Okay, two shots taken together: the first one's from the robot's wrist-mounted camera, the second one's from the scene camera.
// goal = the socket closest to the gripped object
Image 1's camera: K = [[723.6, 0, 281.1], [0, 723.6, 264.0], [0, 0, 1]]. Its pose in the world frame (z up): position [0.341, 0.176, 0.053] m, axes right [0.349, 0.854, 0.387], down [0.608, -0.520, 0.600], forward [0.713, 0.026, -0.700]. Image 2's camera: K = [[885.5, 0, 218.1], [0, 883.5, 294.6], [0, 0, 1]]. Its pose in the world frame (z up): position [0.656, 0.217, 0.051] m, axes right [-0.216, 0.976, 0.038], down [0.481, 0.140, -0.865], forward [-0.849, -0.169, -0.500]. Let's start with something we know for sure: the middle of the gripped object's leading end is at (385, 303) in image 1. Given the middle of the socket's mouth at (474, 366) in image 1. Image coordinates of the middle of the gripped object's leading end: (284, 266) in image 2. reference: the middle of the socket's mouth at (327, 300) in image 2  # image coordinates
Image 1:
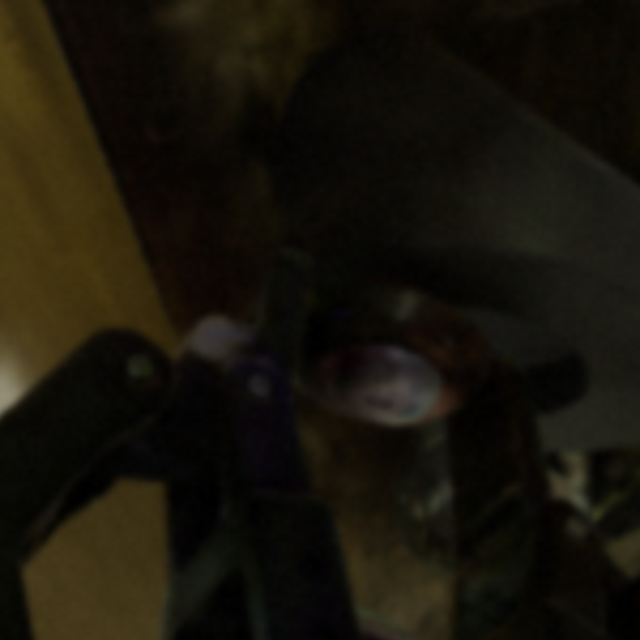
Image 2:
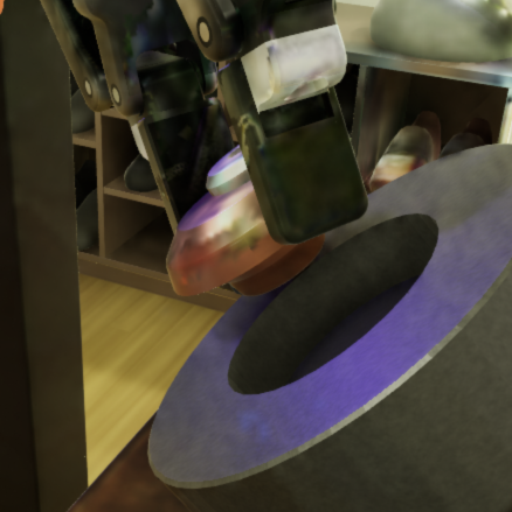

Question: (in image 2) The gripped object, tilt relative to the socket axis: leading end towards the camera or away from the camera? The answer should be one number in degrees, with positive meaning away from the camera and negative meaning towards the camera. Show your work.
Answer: If it were straight, the gripped object would be seen about 74° from end-on
It's seen about 72° from end-on
Its tail end leans 74 - 72 = 2° towards the camera, so its leading end points away from the camera
Answer: 2
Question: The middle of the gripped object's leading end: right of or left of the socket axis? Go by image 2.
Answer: Left
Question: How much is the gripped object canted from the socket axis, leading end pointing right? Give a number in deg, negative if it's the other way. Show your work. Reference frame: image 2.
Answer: Leading end at (284, 266)
20 mm back along its center line: (235, 199)
If it were straight, that would be at (230, 202)
The difference has a component of 6.0 px right
At about 4.36 px/mm, that's 6.0 / 4.36 = 1.4 mm
Its tail end leans asin(1.4 / 20) = 4° that way, so its leading end points left
Answer: -4
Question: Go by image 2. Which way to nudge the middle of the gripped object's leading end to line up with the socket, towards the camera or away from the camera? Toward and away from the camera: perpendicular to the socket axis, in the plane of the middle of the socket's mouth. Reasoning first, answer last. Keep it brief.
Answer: Image 2: leading end at (284, 266), socket at (327, 300)
Image 1: leading end at (385, 303), socket at (474, 366)
Let g be the gap along the axis, d the offset away from image 2's camera, and s the offset to the right in image 2
s ≈ -2.3 mm
In image 2 it looks 12.7 mm out along the axis: 0.94 g + 0.33 d = 12.7
In image 1 it looks -9.6 mm out along the axis: 0.88 g - 0.38 d - 0.29 s = -9.6
Solving: g = 2.2 mm, d = 32.2 mm
Answer: Towards
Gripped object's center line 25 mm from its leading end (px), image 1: (366, 403)
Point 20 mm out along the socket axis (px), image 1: (460, 441)
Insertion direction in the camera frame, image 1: [0.30, -0.79, 0.53]
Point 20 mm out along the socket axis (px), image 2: (265, 226)
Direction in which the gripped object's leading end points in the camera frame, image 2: [0.58, 0.76, 0.29]
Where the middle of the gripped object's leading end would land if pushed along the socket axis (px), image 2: (290, 272)
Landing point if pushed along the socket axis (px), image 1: (387, 295)
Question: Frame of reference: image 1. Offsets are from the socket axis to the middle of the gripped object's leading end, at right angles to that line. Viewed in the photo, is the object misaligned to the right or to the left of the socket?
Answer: Left
